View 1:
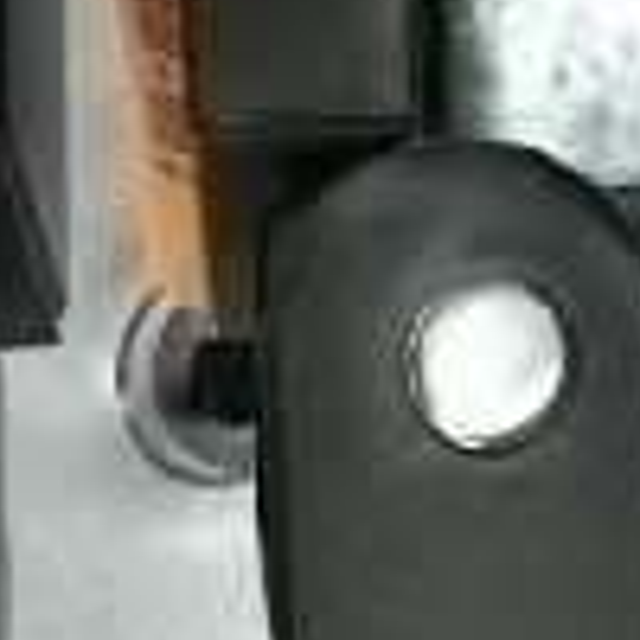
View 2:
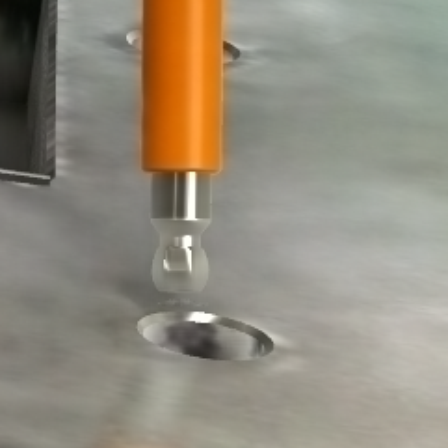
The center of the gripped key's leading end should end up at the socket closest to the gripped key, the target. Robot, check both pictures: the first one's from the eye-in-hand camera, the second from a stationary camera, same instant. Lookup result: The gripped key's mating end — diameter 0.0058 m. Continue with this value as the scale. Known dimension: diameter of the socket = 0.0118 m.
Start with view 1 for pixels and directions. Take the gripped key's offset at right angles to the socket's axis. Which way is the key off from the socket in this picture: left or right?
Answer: right

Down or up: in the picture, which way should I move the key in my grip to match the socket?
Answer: down

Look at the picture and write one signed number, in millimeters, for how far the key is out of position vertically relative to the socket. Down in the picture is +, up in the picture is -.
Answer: -4.2 mm

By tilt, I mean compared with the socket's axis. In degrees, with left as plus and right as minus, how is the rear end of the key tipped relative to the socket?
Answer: -11.7°

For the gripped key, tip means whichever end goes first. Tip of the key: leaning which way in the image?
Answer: Left

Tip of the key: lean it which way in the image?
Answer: Right

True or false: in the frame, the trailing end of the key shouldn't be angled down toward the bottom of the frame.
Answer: False
